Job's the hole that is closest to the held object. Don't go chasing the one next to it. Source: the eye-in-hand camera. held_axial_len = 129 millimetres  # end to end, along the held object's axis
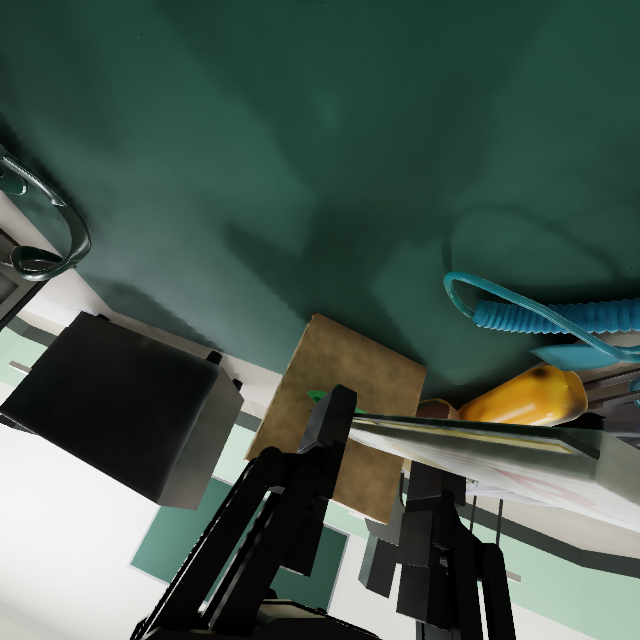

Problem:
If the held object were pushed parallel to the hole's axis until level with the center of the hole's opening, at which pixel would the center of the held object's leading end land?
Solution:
(336,425)
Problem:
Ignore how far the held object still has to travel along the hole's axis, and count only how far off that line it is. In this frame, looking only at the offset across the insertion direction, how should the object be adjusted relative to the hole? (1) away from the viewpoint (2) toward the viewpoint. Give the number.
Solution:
1
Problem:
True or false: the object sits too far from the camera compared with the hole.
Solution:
False
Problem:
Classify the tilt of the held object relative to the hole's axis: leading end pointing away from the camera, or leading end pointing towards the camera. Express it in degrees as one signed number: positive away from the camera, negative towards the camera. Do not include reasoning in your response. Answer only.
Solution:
6
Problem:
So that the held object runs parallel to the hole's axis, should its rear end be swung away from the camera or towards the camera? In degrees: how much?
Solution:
6° away
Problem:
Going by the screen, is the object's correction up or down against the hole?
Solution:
The correction is up on the screen.
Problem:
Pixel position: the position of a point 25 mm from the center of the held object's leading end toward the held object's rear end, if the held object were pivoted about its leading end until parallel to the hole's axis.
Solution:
(358,417)
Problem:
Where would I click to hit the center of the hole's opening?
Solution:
(339,407)
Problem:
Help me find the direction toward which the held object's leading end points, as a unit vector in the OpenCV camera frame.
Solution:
[-0.23, 0.23, 0.94]
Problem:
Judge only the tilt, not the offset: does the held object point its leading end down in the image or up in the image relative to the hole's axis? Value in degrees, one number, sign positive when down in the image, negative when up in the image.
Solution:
-8
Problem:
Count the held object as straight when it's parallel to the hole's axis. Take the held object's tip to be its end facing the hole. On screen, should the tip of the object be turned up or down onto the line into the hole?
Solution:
down
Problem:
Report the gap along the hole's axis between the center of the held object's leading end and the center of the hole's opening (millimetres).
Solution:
2.5
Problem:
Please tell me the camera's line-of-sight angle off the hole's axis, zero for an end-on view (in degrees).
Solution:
21
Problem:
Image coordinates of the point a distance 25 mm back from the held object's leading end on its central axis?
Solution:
(356,428)
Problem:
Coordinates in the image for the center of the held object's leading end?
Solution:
(338,425)
